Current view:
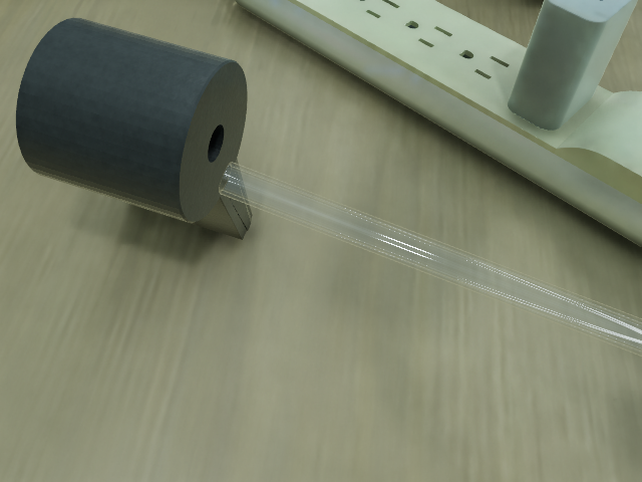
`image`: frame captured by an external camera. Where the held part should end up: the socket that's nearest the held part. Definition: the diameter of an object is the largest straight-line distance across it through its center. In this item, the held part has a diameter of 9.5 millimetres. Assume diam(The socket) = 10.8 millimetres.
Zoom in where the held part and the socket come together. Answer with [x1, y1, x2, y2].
[180, 40, 360, 220]
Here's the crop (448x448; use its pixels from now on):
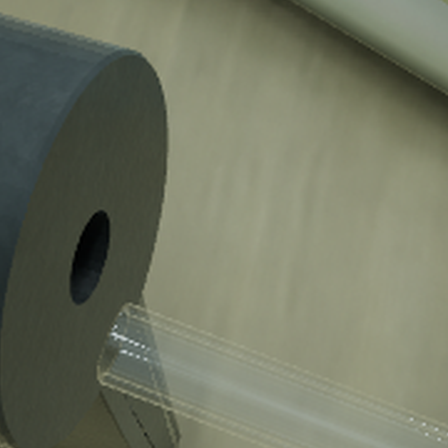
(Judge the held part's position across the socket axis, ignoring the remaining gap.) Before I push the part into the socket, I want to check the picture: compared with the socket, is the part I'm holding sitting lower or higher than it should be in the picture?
lower
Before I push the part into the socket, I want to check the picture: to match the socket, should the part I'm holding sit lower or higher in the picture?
higher
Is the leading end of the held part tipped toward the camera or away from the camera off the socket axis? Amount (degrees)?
Toward, 6°
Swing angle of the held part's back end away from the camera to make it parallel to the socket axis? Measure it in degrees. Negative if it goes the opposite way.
-6
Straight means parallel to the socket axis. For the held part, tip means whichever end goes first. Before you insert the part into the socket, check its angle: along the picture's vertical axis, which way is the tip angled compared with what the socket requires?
Up
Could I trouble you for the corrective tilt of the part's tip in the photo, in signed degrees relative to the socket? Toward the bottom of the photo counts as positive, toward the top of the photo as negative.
+4°
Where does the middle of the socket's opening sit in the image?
(90, 257)
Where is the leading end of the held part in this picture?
(113, 342)
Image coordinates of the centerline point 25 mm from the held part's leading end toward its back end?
(321, 422)
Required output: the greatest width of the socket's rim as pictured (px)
97 px
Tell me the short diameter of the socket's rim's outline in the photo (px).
32 px
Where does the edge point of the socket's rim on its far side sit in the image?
(105, 263)
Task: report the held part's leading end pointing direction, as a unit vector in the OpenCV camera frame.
[-0.93, -0.36, 0.04]
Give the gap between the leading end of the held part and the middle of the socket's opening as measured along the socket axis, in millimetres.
5 mm
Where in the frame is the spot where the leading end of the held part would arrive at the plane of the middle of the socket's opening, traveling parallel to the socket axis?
(72, 329)
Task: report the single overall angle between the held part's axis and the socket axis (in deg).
7°
